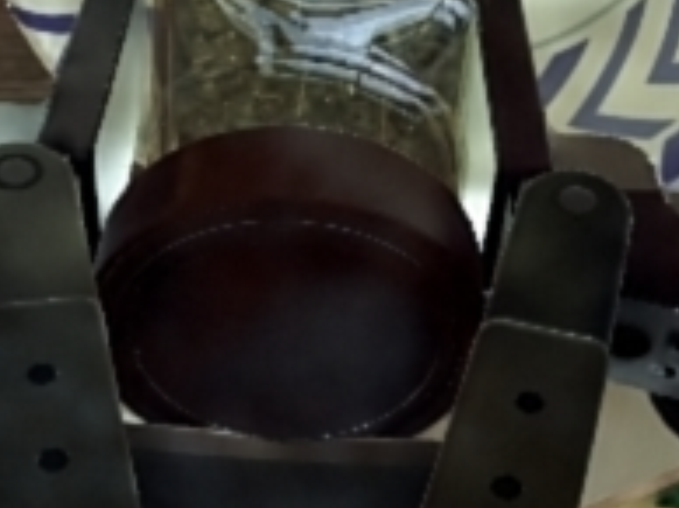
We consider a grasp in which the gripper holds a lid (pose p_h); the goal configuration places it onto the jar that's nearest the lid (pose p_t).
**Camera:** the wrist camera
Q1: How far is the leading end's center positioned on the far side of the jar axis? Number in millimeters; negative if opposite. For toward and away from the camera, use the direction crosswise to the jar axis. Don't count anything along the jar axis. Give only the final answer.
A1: 0
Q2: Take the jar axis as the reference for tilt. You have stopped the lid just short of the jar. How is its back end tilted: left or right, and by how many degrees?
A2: Right, 4°
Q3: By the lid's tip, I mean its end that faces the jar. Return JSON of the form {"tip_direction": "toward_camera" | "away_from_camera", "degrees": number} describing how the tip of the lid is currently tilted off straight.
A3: {"tip_direction": "away_from_camera", "degrees": 4}
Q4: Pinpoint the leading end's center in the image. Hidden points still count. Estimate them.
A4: (289, 270)
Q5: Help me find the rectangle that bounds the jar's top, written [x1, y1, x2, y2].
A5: [135, 116, 453, 334]
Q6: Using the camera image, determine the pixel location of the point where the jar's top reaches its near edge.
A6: (311, 117)
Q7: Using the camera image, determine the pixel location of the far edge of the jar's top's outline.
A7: (277, 332)
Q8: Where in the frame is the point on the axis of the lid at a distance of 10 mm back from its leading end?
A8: (285, 333)
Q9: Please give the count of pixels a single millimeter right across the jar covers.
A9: 8.7
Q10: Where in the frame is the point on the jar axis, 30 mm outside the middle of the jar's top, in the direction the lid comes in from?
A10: (259, 441)
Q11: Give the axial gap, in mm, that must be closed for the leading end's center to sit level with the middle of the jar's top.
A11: 6 mm
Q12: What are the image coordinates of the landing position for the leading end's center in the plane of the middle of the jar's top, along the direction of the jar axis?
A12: (295, 231)
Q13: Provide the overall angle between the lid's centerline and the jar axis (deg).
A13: 5°
